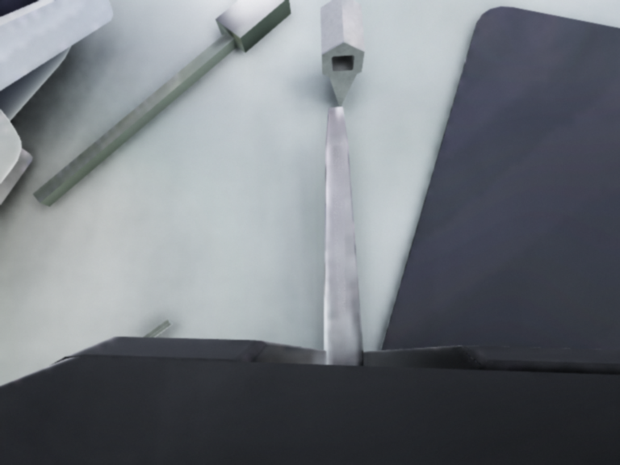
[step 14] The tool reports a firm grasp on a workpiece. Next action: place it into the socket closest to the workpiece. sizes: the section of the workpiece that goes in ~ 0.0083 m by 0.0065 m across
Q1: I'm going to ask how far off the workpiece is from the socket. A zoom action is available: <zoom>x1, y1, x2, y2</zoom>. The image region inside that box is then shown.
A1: <zoom>270, 40, 410, 180</zoom>
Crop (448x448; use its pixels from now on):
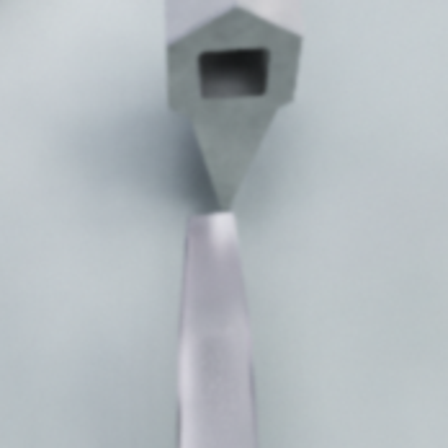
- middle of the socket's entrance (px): [232, 74]
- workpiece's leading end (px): [211, 226]
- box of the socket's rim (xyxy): [197, 47, 270, 99]
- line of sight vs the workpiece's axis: 55°
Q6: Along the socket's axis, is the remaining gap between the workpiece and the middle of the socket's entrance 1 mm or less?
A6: no
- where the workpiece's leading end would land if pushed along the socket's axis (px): [205, 77]
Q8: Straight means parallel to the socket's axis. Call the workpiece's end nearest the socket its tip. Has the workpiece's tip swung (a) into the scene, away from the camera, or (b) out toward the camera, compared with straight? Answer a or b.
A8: b
